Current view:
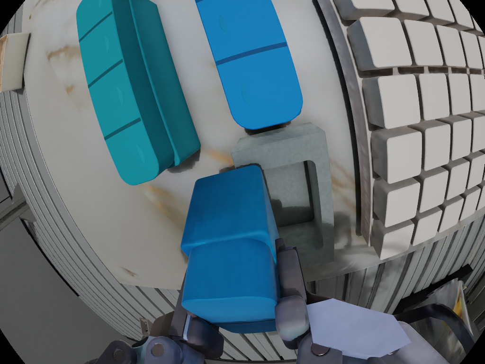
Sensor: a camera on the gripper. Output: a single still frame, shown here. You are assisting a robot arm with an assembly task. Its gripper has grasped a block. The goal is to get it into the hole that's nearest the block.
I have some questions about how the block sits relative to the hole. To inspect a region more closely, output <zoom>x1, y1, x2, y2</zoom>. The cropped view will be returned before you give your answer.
<zoom>40, 84, 320, 364</zoom>
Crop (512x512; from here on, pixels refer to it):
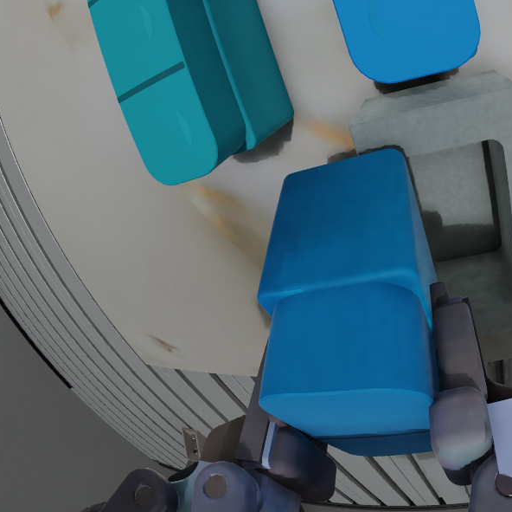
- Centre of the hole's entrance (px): (463, 241)
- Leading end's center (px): (372, 245)
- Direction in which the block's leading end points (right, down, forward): [-0.01, -0.60, 0.80]
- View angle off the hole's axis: 35.3°
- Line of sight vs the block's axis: 47.4°
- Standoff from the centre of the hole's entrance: 9.5 mm
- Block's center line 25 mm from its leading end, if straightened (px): (361, 303)
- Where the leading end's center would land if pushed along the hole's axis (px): (376, 228)
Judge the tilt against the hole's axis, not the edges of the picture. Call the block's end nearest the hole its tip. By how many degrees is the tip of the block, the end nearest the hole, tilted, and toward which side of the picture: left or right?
6.9° to the left
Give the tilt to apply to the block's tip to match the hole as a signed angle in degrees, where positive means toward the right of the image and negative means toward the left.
+6.9°
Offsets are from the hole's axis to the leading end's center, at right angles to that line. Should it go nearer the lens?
No
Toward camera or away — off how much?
5.2 mm toward the camera.
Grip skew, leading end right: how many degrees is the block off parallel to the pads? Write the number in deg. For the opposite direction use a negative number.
0.2
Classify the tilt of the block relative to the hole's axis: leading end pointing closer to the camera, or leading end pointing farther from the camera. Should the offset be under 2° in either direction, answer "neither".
Closer
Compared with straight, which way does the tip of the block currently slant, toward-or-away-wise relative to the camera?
Toward the camera
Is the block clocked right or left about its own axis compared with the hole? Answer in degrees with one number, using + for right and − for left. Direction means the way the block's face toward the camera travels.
0.5
